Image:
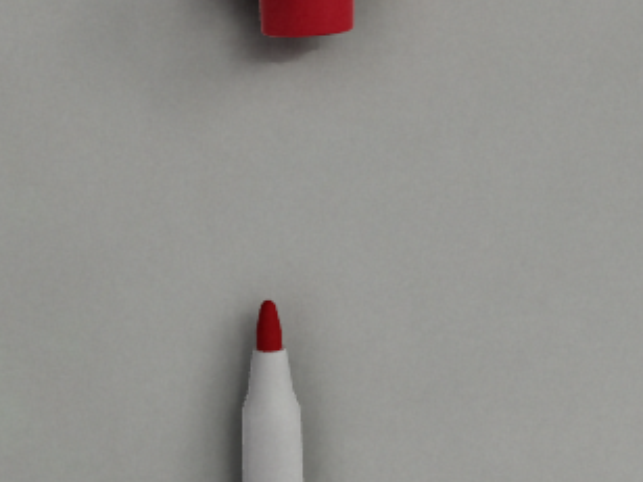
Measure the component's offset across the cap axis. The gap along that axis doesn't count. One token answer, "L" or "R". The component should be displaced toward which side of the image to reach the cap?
R
